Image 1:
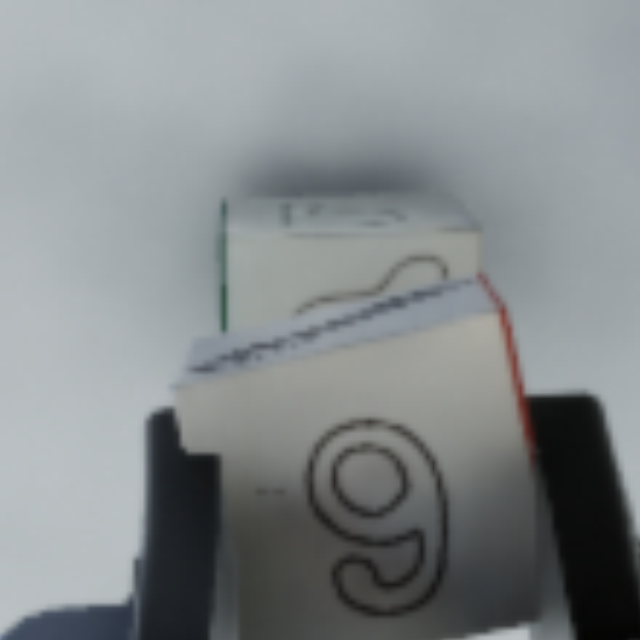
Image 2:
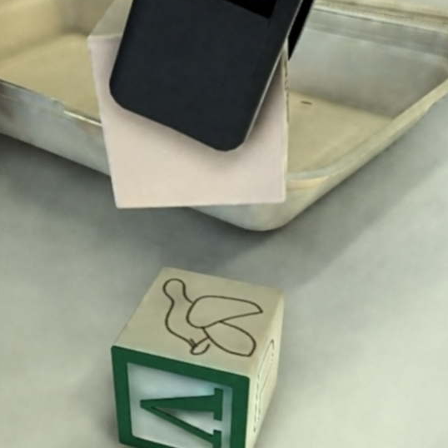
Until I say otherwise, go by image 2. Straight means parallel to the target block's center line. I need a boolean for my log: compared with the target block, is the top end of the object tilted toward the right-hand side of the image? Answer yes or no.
no
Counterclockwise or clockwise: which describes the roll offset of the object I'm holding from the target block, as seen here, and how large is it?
Counterclockwise, 12°.
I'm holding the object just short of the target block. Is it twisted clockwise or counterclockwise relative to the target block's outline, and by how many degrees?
Counterclockwise, 12 degrees.
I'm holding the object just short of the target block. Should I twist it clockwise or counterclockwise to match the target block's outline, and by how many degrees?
Clockwise, 12 degrees.
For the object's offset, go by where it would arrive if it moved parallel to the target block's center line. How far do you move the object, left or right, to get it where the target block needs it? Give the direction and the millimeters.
0.8 mm left
